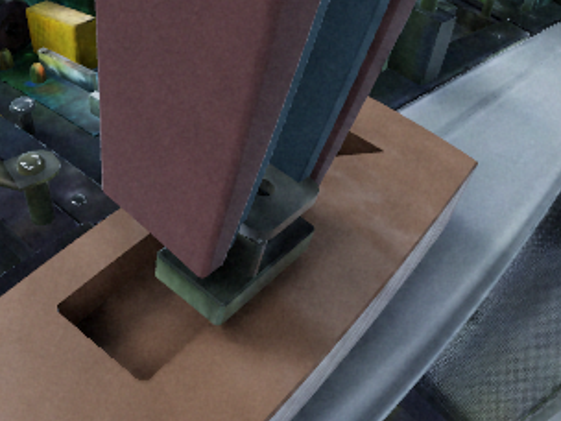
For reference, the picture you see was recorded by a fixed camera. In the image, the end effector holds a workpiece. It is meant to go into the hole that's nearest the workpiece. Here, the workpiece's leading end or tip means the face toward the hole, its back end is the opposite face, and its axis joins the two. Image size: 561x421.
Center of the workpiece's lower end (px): (235, 259)
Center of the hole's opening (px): (165, 285)
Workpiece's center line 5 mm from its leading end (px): (240, 237)
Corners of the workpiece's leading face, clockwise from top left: (153, 274), (248, 203), (309, 247), (217, 327)
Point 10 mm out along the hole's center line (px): (166, 241)
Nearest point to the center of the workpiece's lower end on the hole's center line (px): (165, 276)
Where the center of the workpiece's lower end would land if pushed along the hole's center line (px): (233, 269)
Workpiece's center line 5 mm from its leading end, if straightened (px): (239, 237)

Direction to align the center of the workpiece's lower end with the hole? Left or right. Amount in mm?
Left, 10 mm

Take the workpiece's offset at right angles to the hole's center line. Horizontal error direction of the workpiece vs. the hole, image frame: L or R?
R

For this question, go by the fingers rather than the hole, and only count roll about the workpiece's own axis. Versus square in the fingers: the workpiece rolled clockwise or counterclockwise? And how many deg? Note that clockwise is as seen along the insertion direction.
Counterclockwise, 1.4°

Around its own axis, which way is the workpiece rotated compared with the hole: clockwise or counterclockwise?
Clockwise

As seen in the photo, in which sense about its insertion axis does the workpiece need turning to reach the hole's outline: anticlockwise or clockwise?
anticlockwise

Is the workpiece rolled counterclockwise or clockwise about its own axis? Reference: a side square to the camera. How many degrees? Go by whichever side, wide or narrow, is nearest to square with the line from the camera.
Clockwise, 28.7°

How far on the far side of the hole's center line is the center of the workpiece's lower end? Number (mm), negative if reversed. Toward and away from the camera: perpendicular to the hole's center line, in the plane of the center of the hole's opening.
5

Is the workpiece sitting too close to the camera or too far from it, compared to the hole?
Too far
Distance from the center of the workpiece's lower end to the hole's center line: 11 mm
